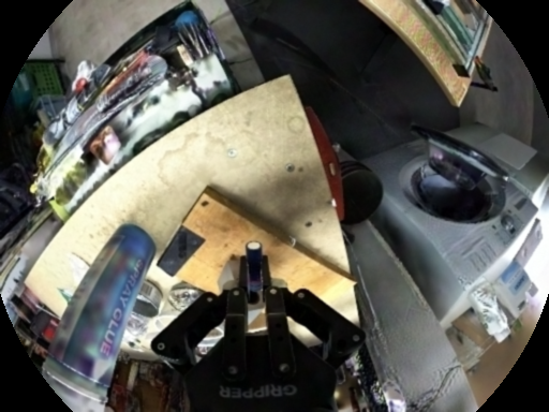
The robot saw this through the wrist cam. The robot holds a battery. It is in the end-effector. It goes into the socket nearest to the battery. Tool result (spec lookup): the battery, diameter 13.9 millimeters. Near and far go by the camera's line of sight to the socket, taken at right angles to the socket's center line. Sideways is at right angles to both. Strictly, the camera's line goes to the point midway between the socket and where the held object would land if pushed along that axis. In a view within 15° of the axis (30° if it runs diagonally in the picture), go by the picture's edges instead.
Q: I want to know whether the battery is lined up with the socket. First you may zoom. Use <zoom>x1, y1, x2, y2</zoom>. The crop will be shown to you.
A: <zoom>220, 230, 330, 340</zoom>
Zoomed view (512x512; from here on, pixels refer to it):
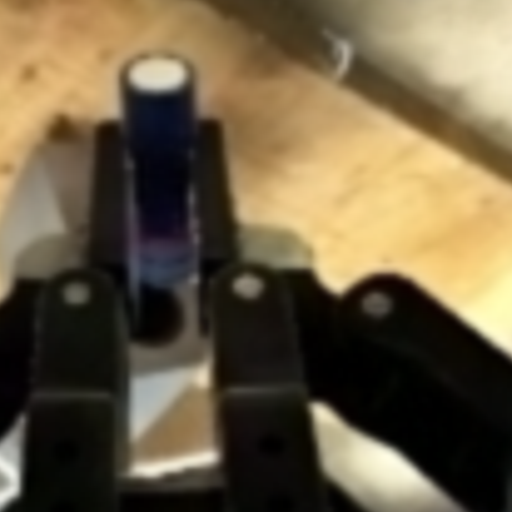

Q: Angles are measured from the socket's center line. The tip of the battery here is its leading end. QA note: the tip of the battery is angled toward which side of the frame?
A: Right

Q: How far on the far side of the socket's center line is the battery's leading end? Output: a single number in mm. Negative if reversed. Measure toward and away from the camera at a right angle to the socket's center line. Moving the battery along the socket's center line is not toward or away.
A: -1.5

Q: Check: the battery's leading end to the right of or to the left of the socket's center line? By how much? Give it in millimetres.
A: left, 1.0 mm

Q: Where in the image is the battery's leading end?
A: (166, 268)

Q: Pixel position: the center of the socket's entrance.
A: (142, 307)

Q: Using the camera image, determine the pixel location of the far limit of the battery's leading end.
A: (180, 247)

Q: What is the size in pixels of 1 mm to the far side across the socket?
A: 3.4

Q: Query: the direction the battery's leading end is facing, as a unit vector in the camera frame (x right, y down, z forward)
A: [-0.02, 0.92, 0.40]

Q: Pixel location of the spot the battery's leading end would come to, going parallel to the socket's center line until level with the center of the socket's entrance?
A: (135, 309)
